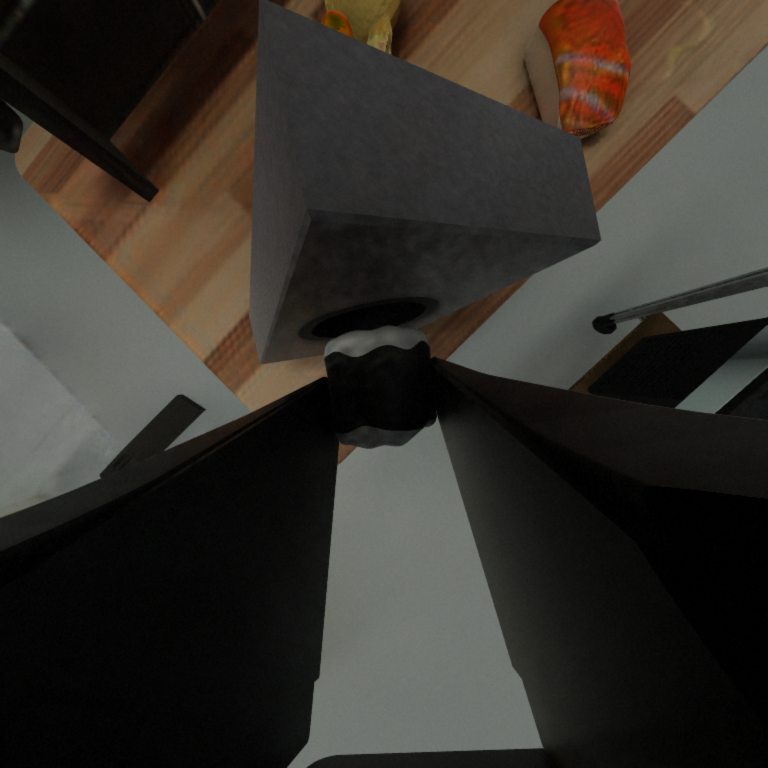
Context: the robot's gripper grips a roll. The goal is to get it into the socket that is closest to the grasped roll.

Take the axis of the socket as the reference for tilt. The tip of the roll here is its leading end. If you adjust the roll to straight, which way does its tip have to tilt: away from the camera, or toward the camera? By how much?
Toward the camera, 6 degrees
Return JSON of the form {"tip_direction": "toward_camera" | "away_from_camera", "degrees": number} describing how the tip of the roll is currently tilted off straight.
{"tip_direction": "away_from_camera", "degrees": 6}
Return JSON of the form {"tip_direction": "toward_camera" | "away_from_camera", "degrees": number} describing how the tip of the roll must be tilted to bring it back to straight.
{"tip_direction": "toward_camera", "degrees": 6}
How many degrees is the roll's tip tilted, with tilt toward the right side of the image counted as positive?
6°
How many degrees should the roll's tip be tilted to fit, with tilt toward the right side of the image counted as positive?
-6°
